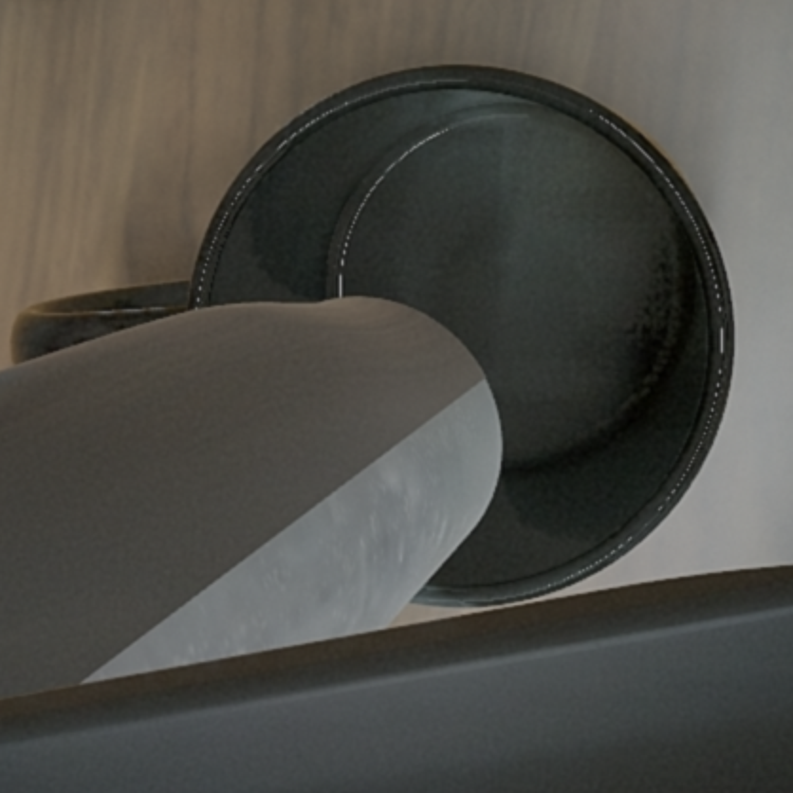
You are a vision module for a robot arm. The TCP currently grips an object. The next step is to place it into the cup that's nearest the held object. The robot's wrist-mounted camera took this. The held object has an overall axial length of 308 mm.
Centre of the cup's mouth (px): (442, 348)
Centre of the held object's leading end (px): (363, 436)
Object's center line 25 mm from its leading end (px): (309, 472)
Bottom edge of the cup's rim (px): (434, 591)
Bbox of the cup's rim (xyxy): [201, 85, 712, 591]
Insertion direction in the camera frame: [0.29, -0.20, 0.94]

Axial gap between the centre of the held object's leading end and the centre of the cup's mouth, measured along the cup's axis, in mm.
Unclear when looking along the axis: probably 4 to 28 mm. A look from the side would settle it.
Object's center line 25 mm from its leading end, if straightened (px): (328, 471)
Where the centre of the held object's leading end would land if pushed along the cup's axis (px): (379, 420)

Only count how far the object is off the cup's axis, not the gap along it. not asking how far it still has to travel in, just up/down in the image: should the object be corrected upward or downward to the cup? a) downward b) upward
b

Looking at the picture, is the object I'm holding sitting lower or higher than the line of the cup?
lower

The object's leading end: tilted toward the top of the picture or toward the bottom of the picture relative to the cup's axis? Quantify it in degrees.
0.9 deg up

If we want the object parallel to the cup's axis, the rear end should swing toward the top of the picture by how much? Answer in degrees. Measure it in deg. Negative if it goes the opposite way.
0.9

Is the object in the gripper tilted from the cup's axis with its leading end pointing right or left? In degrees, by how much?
6.5 deg right

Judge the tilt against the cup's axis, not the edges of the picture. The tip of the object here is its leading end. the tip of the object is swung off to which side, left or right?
right
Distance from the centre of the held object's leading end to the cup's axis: 16.6 mm
